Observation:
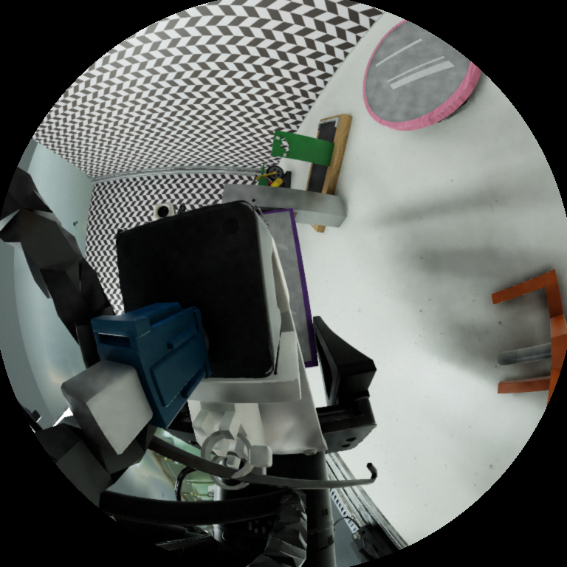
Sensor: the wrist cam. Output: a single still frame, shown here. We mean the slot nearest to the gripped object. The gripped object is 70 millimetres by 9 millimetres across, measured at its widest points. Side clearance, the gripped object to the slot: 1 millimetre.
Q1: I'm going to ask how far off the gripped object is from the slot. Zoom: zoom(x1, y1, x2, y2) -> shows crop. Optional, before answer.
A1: zoom(200, 160, 320, 280)
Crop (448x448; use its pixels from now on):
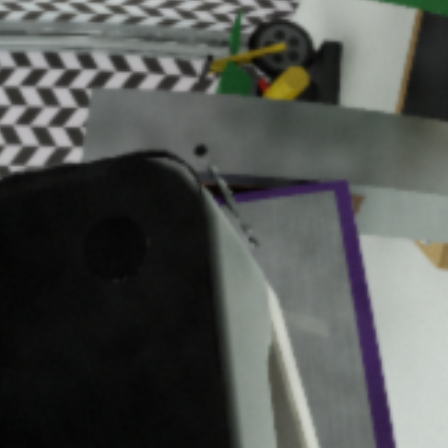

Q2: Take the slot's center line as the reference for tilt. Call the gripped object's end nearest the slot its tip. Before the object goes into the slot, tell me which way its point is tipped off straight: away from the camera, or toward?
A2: Away

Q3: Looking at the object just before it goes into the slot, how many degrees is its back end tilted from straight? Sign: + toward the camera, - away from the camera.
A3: +6°

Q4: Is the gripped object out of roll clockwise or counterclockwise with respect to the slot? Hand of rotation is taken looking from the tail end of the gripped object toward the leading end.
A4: Counterclockwise

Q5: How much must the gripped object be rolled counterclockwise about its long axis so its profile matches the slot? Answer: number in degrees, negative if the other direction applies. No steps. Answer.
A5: -18

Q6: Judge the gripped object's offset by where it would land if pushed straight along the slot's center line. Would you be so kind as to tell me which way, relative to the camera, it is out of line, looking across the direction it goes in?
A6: Toward the camera

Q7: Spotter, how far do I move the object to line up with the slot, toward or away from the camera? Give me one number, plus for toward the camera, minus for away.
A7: -2.2 mm
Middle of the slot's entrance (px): (243,197)
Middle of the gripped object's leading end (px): (243,202)
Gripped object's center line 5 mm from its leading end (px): (244,212)
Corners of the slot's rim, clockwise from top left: (137,181), (349,195), (341,216), (135,203)
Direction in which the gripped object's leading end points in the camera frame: [-0.09, -0.87, 0.48]
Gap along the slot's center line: 0.42 cm
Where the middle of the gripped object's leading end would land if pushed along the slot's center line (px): (243,193)
